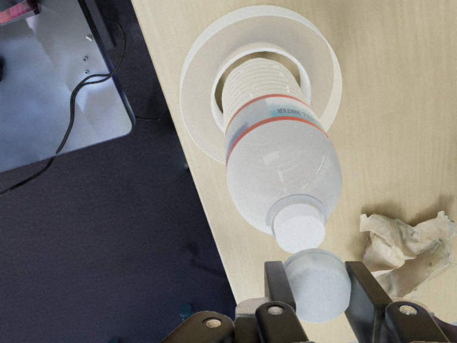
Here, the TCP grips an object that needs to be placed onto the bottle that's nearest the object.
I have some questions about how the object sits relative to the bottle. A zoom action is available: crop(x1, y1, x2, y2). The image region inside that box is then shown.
crop(250, 180, 390, 320)
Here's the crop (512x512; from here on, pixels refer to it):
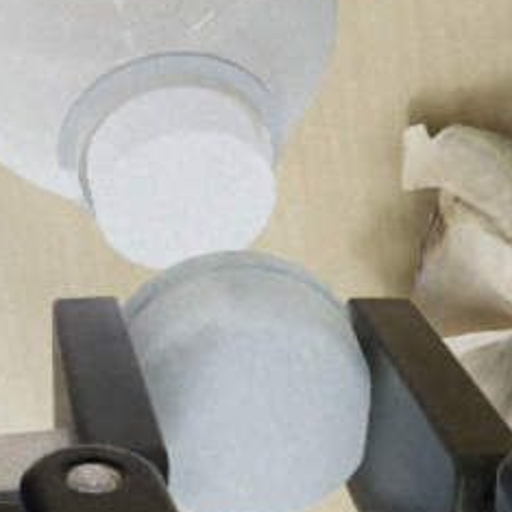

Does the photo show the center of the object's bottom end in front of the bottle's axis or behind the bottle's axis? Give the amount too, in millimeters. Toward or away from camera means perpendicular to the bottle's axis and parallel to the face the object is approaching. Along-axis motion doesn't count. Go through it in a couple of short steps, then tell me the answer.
Leading end at (230, 360), bottle at (186, 203)
Gap along the axis ≈ 22.6 mm
Pushed straight on, it lands at (191, 226)
Its miss has a component of 23.8 px away from the viewer
Scale that way ≈ 6.17 px/mm
Offset = 23.8 / 6.17 = 3.9 mm
Answer: 3.9 mm behind

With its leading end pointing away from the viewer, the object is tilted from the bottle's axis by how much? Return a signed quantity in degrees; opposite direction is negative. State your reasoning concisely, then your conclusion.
Leading end at (230, 360)
10 mm back along its center line: (246, 415)
If it were straight, that would be at (250, 429)
The difference has a component of 13.1 px toward the viewer
At about 6.58 px/mm, that's 13.1 / 6.58 = 2.0 mm
Its tail end leans asin(2.0 / 10) = 12° that way, so its leading end points away from the viewer
Answer: +12

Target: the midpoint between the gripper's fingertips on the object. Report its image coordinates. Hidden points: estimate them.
(230, 378)

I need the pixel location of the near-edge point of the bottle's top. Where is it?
(165, 134)

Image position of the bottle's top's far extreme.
(205, 268)

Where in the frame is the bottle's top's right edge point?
(275, 179)

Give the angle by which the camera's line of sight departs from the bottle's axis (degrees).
41

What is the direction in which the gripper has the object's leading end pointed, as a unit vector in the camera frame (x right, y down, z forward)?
[0.02, -0.33, 0.94]

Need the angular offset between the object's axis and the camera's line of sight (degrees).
35

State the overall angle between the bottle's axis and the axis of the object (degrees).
12

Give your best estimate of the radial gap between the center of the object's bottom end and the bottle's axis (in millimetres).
3.9
